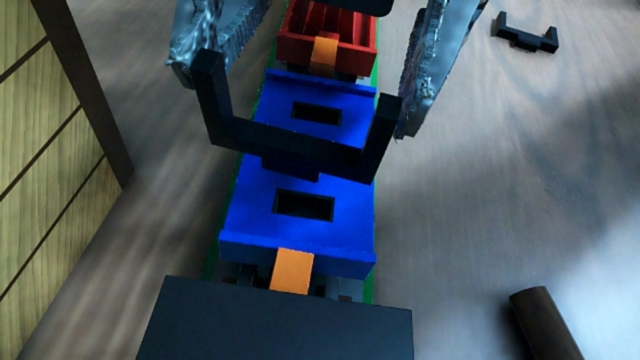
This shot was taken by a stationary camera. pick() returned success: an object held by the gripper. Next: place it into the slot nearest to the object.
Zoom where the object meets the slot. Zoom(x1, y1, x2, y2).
zoom(140, 0, 390, 250)
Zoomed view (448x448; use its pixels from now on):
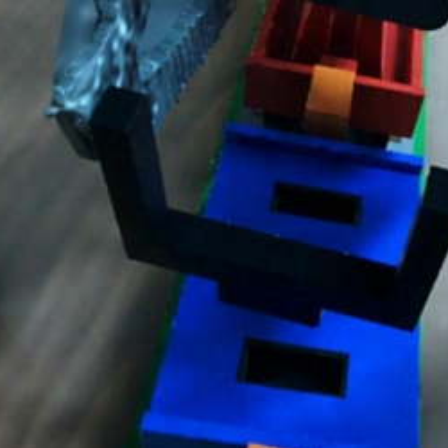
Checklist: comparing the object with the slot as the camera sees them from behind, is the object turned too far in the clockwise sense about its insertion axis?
Yes
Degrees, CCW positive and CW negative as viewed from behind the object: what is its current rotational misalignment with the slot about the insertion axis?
-8°
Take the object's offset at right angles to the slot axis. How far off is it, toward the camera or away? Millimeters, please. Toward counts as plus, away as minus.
-1 mm
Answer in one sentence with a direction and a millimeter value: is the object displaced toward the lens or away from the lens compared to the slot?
It is displaced 1 mm away from the lens.
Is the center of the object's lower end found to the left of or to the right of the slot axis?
Left
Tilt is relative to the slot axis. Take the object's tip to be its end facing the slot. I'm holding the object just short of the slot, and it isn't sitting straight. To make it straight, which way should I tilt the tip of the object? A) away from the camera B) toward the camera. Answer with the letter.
B
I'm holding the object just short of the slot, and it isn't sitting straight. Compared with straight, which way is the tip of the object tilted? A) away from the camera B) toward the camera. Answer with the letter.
A
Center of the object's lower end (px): (273, 303)
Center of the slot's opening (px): (294, 367)
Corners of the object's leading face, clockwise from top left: (231, 275), (325, 300), (316, 331), (220, 306)
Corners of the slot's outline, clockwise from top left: (248, 341), (344, 356), (341, 394), (240, 378)
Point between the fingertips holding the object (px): (279, 179)
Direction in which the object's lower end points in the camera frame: [-0.09, 0.48, 0.87]
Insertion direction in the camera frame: [-0.14, 0.59, 0.80]
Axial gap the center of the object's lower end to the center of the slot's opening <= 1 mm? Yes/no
No
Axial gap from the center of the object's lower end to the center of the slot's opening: 20 mm
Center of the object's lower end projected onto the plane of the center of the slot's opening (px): (265, 358)
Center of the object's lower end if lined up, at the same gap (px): (305, 313)
